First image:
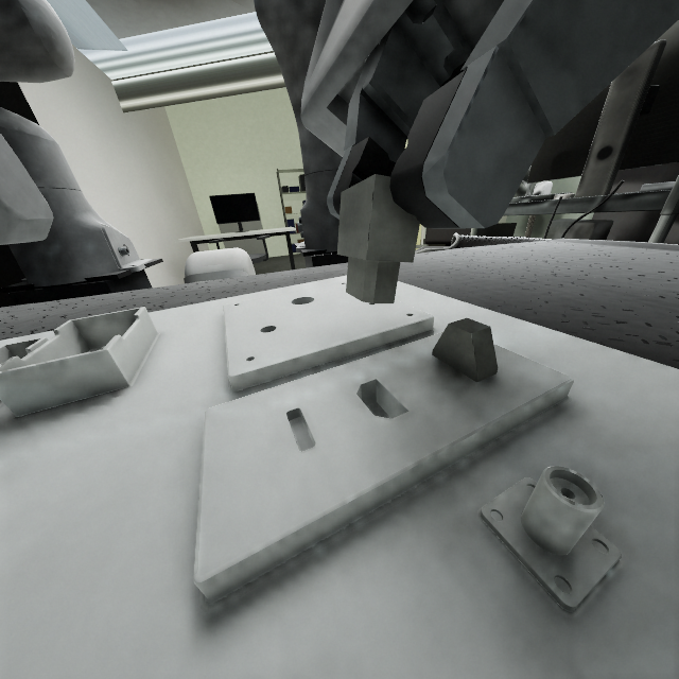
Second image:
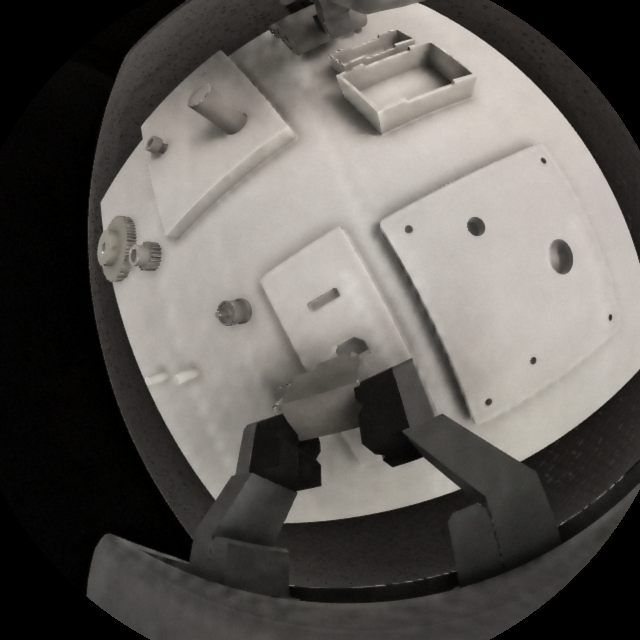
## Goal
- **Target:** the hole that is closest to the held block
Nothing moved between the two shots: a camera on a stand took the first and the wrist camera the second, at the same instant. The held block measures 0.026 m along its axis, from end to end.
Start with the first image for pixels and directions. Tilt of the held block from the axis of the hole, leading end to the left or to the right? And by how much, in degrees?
7.9 deg left

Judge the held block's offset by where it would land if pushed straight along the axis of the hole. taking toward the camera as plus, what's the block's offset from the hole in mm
-3 mm

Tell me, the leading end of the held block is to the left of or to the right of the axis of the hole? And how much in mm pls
3 mm left

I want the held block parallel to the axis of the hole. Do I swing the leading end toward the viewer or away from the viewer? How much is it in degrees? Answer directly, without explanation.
7.3 deg away

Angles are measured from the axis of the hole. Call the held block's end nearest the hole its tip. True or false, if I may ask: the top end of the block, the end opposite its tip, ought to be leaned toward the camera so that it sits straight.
True
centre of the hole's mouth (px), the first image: [378, 398]
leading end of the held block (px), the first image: [366, 296]
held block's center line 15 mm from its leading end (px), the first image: [373, 238]
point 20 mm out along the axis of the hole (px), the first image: [377, 345]
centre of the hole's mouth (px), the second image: [348, 351]
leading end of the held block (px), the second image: [338, 368]
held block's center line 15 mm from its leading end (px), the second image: [332, 391]
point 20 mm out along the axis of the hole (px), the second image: [338, 363]
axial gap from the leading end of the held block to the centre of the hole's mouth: 34 mm
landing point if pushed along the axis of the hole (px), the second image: [355, 346]
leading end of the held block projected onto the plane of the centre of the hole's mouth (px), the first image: [369, 391]

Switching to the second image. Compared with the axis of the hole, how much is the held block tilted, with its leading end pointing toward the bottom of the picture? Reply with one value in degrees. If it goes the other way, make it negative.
-8.1
